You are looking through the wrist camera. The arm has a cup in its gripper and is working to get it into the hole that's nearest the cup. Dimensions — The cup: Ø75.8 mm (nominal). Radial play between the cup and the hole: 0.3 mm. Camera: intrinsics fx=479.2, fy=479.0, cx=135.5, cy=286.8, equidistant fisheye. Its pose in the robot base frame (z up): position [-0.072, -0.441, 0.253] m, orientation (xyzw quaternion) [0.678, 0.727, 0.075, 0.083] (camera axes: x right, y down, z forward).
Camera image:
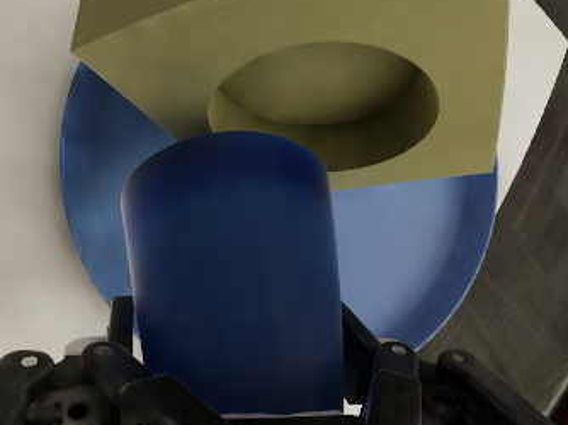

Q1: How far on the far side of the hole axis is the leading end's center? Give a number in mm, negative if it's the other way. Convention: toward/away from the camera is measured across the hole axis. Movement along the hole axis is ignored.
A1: 24.3
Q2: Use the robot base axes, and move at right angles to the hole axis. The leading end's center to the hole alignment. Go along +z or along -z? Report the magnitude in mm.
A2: +z, 30.3 mm
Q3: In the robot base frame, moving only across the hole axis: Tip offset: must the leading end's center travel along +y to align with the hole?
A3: yes
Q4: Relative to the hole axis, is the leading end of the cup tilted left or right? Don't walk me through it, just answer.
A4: left
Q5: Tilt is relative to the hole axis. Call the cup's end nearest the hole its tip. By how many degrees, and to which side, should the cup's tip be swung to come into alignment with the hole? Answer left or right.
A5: 8 degrees, right
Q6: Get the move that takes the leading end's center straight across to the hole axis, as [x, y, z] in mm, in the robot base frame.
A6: [-14.3, 26.6, 30.3]
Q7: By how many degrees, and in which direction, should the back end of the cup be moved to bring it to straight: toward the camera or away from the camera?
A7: 9°, away from the camera
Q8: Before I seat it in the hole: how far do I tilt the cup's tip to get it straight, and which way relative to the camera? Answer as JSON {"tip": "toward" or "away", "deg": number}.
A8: {"tip": "toward", "deg": 9}
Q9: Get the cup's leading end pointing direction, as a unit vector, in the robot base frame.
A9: [-0.80, -0.08, -0.59]
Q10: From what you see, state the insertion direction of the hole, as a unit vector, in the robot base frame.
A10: [-0.90, 0.00, -0.43]
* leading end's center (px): (226, 200)
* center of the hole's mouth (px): (325, 119)
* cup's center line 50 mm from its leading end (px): (241, 333)
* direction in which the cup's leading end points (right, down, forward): [-0.02, -0.92, 0.40]
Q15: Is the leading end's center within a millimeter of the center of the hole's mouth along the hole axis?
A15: no
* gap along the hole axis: 17.5 mm
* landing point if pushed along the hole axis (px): (226, 157)
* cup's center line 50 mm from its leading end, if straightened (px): (222, 340)
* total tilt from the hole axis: 12°
